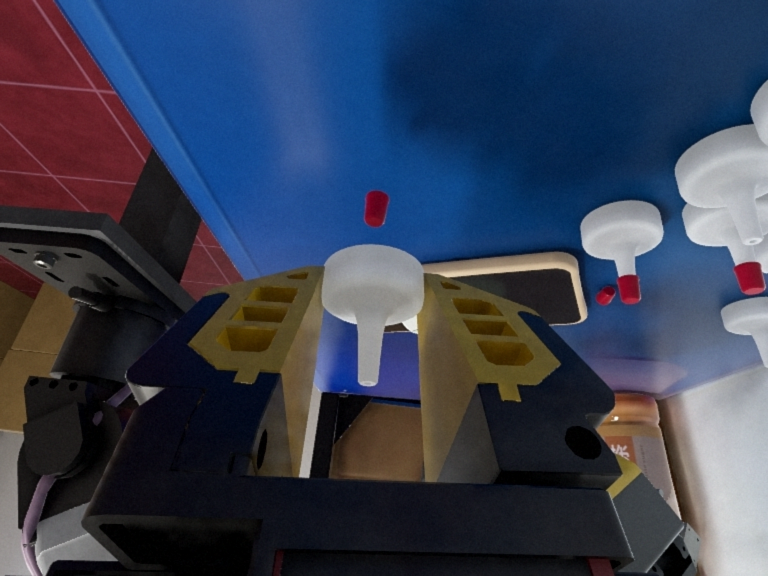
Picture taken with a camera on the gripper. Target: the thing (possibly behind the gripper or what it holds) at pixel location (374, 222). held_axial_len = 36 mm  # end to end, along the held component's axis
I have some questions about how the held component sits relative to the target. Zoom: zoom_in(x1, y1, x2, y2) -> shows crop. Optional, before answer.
zoom_in(270, 160, 500, 390)
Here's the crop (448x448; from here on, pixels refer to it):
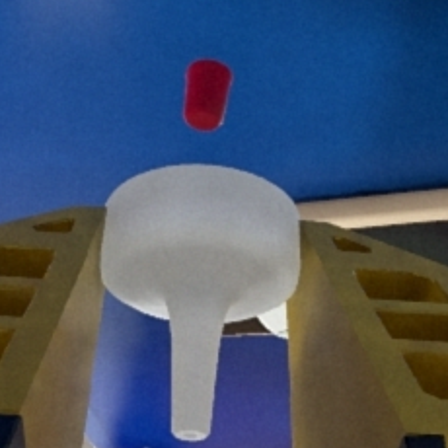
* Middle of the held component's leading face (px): (202, 222)
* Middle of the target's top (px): (203, 121)
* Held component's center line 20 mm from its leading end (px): (196, 333)
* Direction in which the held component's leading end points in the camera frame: [0.03, -0.86, 0.51]

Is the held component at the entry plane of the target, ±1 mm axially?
No
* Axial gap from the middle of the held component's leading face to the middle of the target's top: 21 mm
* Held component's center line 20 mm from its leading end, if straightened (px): (187, 336)
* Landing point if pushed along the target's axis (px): (215, 117)

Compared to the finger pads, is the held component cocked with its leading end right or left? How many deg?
1 degree right

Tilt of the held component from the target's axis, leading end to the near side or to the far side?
Far side

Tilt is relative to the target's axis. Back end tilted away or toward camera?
toward

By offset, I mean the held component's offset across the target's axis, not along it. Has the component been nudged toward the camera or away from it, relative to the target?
Toward it

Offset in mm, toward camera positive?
2 mm
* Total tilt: 6 degrees
